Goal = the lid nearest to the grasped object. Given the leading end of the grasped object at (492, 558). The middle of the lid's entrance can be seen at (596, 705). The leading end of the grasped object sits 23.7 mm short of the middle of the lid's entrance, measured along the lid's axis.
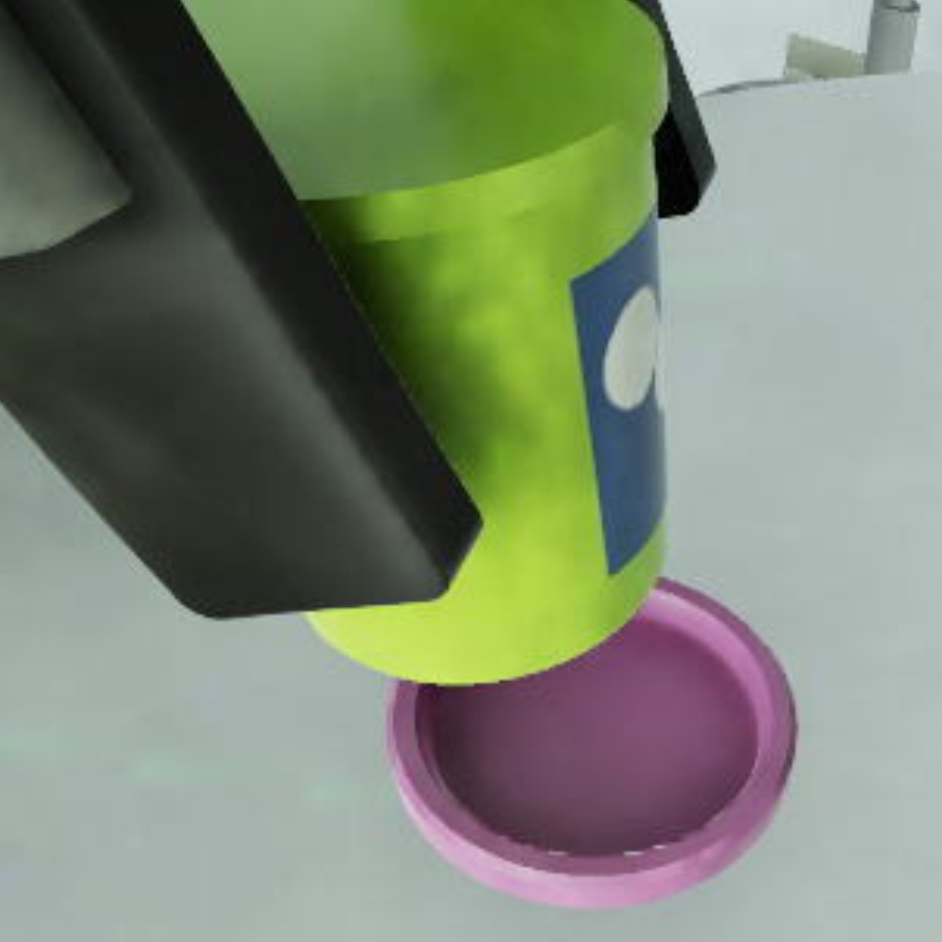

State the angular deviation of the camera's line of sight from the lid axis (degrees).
41.1 degrees
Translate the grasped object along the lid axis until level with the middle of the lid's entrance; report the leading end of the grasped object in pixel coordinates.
(515, 710)
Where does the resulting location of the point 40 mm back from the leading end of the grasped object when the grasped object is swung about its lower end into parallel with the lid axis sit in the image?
(432, 153)
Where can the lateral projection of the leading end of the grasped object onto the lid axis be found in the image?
(587, 557)
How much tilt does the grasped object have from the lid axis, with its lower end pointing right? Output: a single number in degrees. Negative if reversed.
6.0
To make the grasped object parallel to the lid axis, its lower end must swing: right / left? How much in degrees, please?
Left, 6.0 degrees
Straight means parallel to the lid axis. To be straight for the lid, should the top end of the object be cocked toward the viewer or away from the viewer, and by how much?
Toward the viewer, 3.7°
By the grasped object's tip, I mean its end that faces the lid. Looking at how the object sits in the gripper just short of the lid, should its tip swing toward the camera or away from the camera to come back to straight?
Its tip should swing 3.7° away from the camera.
